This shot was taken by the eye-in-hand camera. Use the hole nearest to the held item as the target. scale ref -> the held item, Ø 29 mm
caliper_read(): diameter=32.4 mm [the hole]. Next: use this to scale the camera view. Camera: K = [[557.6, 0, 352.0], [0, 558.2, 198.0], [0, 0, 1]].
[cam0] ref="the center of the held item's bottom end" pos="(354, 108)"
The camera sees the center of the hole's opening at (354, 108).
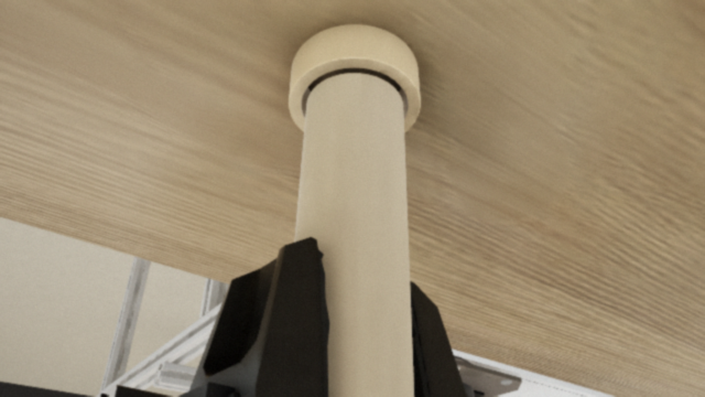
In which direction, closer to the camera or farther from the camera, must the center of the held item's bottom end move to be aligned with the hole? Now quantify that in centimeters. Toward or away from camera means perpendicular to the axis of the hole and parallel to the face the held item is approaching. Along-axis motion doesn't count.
0.37 cm farther

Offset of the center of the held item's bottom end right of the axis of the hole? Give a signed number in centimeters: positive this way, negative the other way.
0.01

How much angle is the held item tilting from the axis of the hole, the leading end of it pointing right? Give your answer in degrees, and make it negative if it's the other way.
0.8

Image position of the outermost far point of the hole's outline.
(354, 142)

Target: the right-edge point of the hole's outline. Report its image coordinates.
(407, 108)

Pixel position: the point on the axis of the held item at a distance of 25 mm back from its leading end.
(353, 175)

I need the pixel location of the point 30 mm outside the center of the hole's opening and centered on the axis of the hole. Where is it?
(354, 187)

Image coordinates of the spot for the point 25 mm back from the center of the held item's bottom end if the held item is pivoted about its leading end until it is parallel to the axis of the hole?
(354, 175)

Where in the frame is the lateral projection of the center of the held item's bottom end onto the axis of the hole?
(354, 116)

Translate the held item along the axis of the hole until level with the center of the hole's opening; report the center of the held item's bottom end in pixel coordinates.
(355, 100)
